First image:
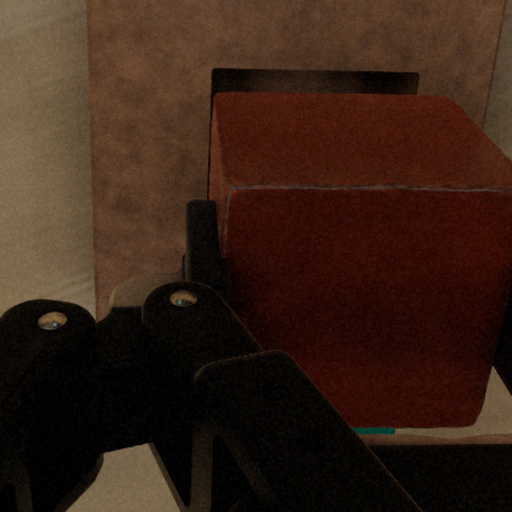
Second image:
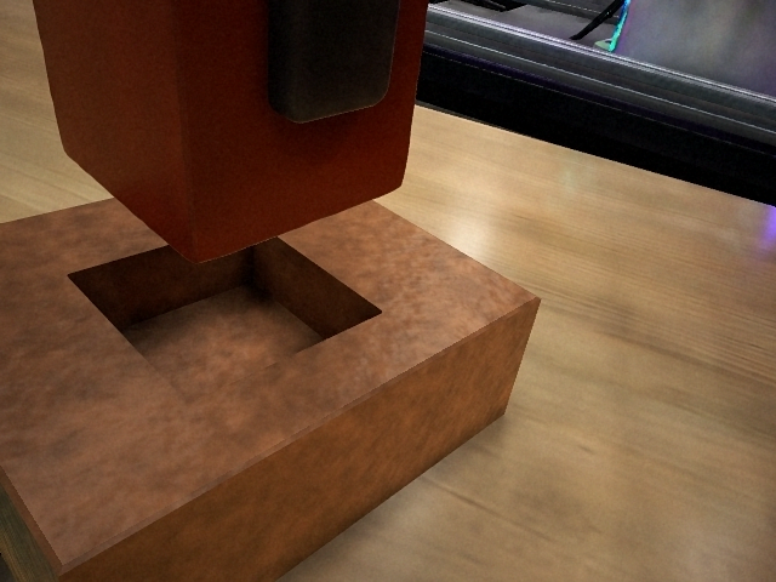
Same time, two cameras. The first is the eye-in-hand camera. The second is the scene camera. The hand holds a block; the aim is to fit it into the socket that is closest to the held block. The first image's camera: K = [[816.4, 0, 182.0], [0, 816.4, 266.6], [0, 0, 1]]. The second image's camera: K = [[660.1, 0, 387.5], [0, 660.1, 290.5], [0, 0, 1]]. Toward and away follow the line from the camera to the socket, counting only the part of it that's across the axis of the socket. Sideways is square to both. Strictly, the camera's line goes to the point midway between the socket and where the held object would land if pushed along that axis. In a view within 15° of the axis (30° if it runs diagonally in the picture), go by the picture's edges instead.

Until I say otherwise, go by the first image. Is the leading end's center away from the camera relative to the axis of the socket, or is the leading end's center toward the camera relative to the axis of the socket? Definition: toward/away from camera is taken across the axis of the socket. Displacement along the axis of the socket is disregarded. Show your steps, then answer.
The first image: leading end at (319, 199), socket at (306, 168)
The second image: leading end at (235, 171), socket at (227, 293)
Let g be the gap along the axis, d the offset away from the first image's camera, and s the offset to the right in the first image
s ≈ 0.1 mm
In the first image it looks 7.6 mm out along the axis: 0.34 g + 0.94 d = 7.6
In the second image it looks 25.4 mm out along the axis: 0.82 g - 0.49 d - 0.3 s = 25.4
Solving: g = 29.5 mm, d = -2.6 mm
Answer: Toward

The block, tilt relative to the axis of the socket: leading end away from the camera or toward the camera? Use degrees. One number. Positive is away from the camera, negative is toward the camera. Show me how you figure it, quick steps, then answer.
If it were straight, the block would be seen about 22° from end-on
It's seen about 26° from end-on
Its tail end leans 26 - 22 = 4° away from the camera, so its leading end points toward the camera
Answer: -4
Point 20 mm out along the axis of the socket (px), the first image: (317, 195)
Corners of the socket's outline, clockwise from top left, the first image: (211, 67), (420, 72), (393, 259), (204, 255)
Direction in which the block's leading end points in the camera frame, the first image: [-0.01, -0.49, 0.87]
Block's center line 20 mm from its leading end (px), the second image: (232, 77)
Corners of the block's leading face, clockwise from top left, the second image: (61, 153), (262, 106), (404, 189), (194, 271)
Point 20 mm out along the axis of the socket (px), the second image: (227, 216)
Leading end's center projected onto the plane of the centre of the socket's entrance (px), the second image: (234, 288)
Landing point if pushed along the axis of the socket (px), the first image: (303, 159)
